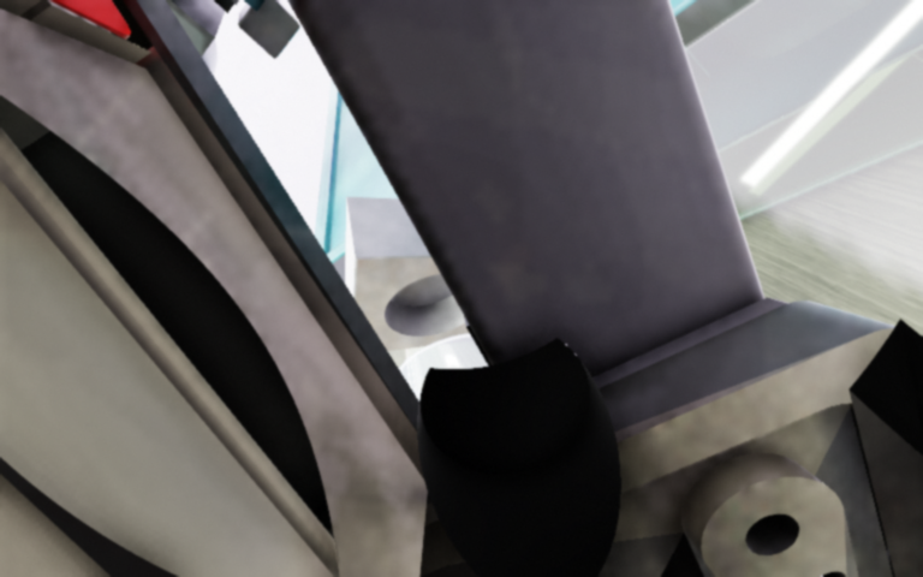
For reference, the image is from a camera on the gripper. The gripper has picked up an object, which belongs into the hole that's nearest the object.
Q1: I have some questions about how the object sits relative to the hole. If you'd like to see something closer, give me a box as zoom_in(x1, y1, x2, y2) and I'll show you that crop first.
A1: zoom_in(310, 200, 570, 460)
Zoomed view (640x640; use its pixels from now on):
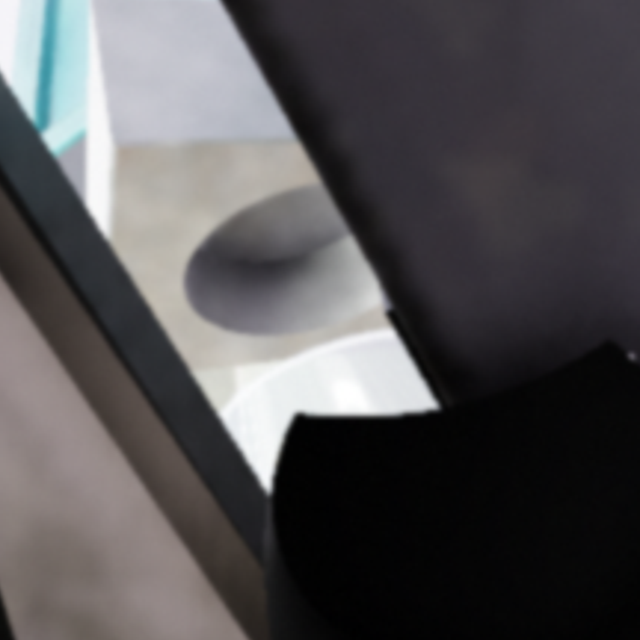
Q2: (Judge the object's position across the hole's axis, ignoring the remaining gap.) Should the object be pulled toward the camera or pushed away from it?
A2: pushed
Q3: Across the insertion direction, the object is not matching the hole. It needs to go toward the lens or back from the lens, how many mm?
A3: Back from the lens, 8.7 mm.
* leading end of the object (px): [353, 408]
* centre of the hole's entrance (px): [312, 266]
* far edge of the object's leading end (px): [369, 460]
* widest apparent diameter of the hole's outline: 256 px
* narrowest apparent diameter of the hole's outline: 142 px
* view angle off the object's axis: 65°
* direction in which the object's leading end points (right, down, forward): [-0.28, -0.75, 0.60]
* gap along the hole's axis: 30.0 mm
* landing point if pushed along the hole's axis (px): [301, 236]
